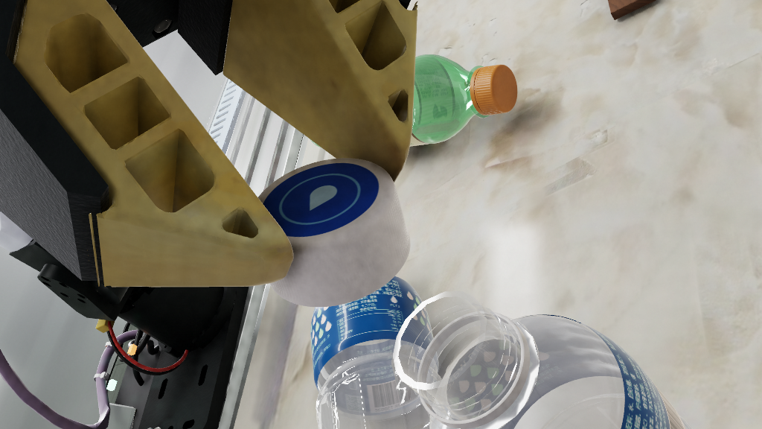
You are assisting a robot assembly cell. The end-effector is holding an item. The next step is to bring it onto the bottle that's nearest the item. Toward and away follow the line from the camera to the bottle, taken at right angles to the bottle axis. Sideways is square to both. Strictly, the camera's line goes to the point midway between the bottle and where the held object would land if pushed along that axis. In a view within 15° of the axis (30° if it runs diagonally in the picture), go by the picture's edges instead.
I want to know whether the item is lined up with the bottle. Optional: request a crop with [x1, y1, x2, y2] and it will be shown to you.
[230, 99, 560, 429]
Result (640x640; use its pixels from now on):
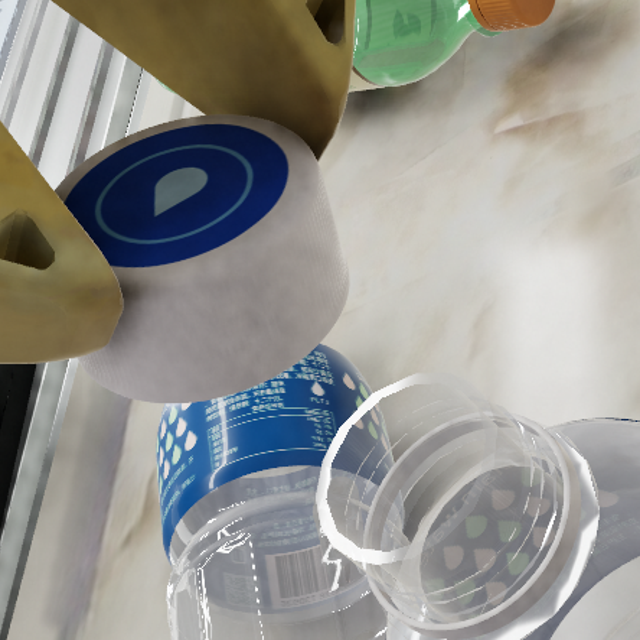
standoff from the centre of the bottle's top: 36.6 mm
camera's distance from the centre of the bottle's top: 18.4 cm
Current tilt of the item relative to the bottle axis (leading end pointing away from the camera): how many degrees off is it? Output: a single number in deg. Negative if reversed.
6
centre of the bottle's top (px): [403, 464]
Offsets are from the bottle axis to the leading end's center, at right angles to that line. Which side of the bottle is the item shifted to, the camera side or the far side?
The far side, 1.7 mm.
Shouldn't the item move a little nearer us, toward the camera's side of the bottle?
Yes
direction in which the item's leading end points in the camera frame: [0.22, 0.79, 0.58]
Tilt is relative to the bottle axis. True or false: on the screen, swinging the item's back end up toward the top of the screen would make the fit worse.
True
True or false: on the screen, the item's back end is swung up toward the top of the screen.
True
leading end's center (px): [211, 304]
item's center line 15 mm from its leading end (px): [174, 193]
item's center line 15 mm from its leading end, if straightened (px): [121, 226]
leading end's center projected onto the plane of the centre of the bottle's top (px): [392, 462]
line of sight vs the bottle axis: 45 degrees
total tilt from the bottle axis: 24 degrees
